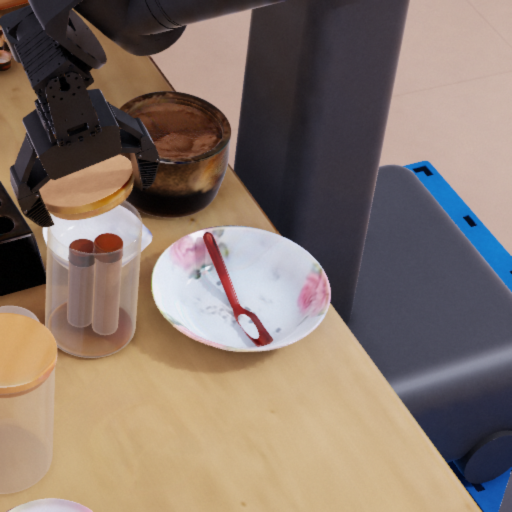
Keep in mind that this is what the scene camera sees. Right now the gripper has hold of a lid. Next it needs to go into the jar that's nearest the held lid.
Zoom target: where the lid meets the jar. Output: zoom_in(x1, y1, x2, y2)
zoom_in(0, 110, 210, 320)
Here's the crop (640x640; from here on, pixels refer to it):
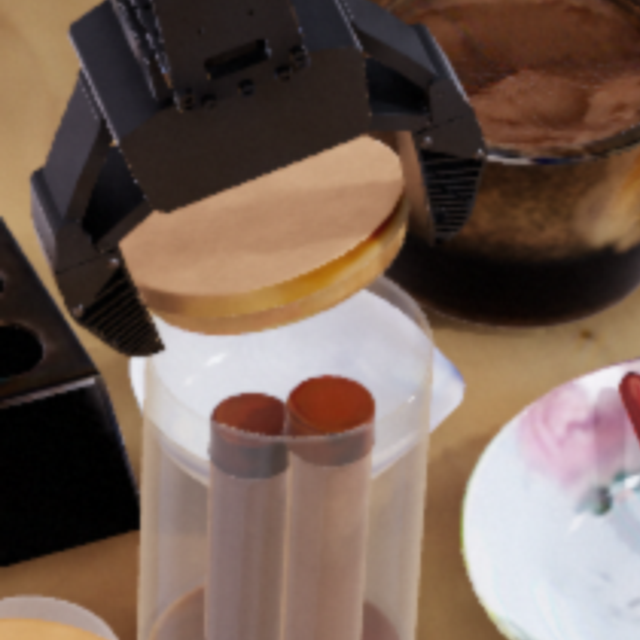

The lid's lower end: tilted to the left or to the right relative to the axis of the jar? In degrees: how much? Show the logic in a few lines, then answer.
Lower end at x=276, y=260
20 mm back along its center line: x=259, y=210
If it were straight, that would be at x=278, y=214
The difference has a component of 19.0 px to the left
At about 2.99 px/mm, that's 19.0 / 2.99 = 6.4 mm
Its rear end leans asin(6.4 / 20) = 19° that way, so its lower end points to the right
Answer: Right, 19°

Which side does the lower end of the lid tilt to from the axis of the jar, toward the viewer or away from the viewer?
Toward

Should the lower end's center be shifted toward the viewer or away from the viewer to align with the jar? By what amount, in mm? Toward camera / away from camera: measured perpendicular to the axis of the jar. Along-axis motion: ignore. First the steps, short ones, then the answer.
Lower end at x=276, y=260, jar at x=290, y=343
Gap along the axis ≈ 27.6 mm
Pushed straight in, it lands at x=273, y=322
Its miss has a component of 20.9 px away from the viewer
Scale that way ≈ 1.92 px/mm
Offset = 20.9 / 1.92 = 10.9 mm
Answer: Toward, 10.9 mm

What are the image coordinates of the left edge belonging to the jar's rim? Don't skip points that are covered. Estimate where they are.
x=148, y=337

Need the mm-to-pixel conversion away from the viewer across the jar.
1.9
